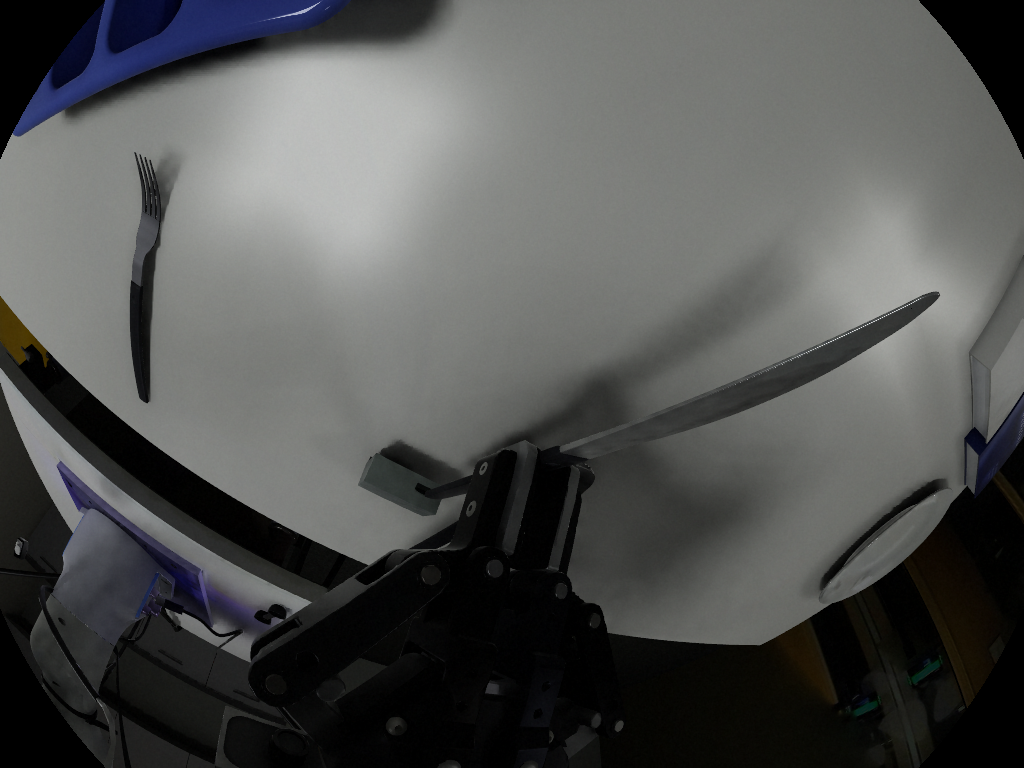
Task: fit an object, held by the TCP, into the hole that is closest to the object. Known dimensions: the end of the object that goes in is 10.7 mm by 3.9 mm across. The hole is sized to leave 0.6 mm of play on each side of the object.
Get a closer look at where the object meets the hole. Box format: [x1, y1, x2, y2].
[390, 440, 490, 540]
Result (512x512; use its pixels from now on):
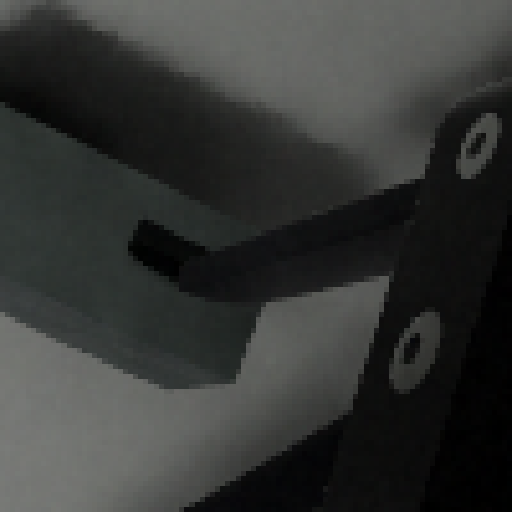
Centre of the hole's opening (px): (179, 259)
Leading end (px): (215, 286)
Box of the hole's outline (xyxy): [129, 219, 230, 294]
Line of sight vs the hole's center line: 18°
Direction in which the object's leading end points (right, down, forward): [-0.57, 0.35, 0.75]
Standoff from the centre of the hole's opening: 9.2 mm
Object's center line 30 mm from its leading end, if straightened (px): (317, 260)
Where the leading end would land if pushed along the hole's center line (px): (189, 293)
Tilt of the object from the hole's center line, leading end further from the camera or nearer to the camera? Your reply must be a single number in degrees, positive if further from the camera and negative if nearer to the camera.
-5
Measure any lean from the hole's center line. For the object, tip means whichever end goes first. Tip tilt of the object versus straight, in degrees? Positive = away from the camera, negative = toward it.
-5°
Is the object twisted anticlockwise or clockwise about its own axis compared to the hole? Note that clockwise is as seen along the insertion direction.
Anticlockwise
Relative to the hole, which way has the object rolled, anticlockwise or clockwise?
Anticlockwise
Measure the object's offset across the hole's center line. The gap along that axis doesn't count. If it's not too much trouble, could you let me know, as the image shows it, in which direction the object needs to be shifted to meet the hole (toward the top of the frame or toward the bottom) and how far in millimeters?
Toward the top of the frame, 3.9 mm
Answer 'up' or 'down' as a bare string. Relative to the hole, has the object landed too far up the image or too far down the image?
down
